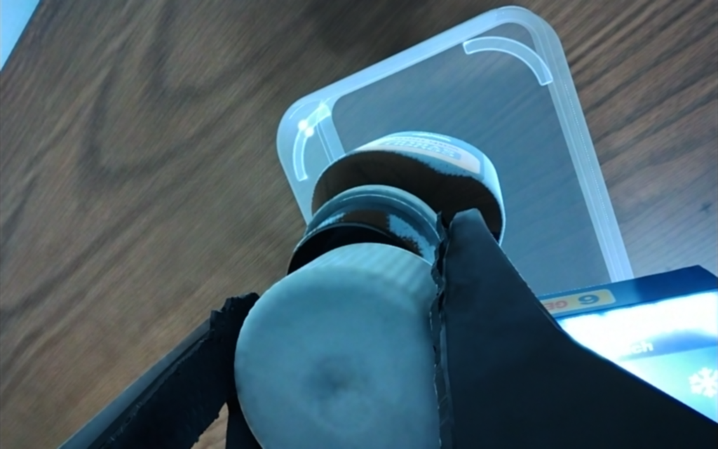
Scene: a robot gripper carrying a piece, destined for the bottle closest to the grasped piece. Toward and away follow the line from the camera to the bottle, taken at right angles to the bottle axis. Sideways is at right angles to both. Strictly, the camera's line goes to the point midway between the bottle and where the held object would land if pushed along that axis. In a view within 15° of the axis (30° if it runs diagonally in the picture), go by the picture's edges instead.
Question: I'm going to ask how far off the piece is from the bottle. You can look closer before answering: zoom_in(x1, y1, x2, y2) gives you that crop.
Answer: zoom_in(220, 99, 570, 449)
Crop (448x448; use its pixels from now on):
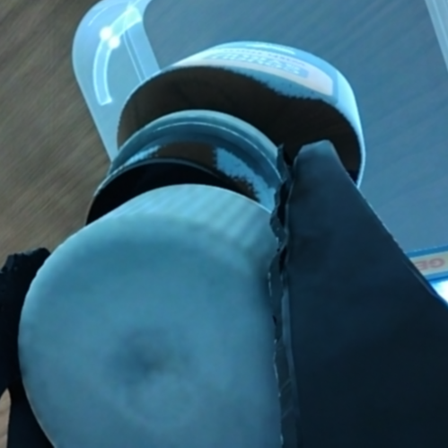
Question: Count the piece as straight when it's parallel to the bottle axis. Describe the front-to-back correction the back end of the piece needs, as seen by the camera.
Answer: Leaning away from the camera
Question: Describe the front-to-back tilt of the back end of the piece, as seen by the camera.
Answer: Leaning toward the camera
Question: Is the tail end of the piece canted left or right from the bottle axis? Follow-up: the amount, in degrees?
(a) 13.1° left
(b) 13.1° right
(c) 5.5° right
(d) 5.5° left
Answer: d
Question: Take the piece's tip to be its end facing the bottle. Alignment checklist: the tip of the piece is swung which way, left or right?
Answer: right
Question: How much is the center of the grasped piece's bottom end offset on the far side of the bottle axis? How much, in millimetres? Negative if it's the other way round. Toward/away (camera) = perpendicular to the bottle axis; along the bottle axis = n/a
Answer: 1.5
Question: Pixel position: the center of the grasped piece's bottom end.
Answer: (196, 312)
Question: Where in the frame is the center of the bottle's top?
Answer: (171, 252)
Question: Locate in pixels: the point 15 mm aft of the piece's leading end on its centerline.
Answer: (154, 372)
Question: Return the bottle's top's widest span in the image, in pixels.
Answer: 196 px
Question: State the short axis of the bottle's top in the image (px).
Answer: 172 px
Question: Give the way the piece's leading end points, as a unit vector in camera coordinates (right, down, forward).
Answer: [0.29, -0.13, 0.95]
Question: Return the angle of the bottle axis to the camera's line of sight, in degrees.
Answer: 29.3°
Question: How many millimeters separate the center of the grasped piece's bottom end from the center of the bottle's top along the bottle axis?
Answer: 6.9 mm
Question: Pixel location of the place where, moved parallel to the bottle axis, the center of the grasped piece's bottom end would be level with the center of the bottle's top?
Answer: (208, 284)
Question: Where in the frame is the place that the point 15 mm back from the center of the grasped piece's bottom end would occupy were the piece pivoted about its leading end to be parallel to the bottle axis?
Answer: (160, 393)
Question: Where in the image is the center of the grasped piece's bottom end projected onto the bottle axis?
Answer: (155, 277)
